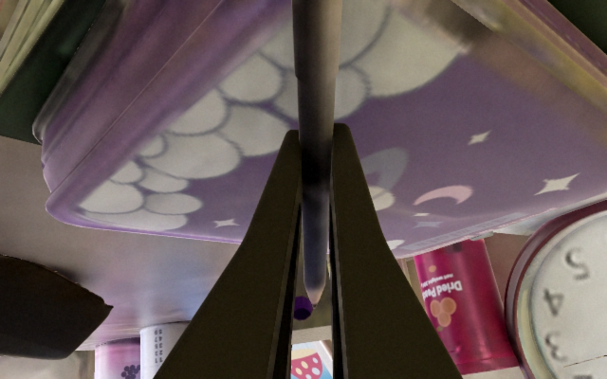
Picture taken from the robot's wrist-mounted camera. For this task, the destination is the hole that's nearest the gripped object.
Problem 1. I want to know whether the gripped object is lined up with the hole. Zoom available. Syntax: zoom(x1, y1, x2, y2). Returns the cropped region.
zoom(270, 250, 370, 350)
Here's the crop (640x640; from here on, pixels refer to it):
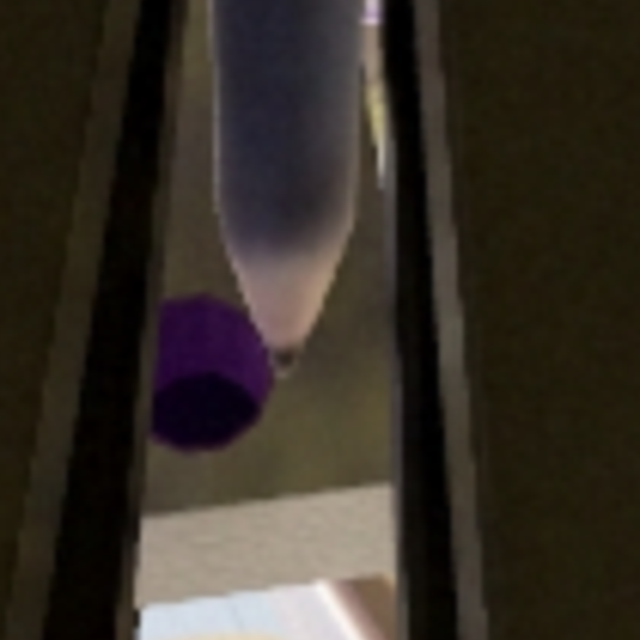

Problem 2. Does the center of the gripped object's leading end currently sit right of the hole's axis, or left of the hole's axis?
Right

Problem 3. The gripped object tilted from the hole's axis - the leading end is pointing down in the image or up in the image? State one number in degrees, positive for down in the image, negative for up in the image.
11

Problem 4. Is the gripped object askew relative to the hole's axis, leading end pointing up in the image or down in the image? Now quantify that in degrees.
Down, 11 deg

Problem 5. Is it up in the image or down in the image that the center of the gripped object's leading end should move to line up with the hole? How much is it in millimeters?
0 mm
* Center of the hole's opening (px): (194, 373)
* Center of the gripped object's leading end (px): (284, 367)
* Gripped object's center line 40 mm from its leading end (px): (285, 56)
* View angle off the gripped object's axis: 21 deg
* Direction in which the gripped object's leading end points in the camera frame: [0.02, 0.56, 0.83]

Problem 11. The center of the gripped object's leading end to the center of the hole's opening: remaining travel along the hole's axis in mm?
Can't tell exactly when looking along the axis: roughly 0 to 14 mm. A side view would help.
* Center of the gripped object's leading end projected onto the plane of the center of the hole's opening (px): (284, 377)
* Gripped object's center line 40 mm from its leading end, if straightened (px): (286, 216)
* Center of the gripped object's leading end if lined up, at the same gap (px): (192, 363)
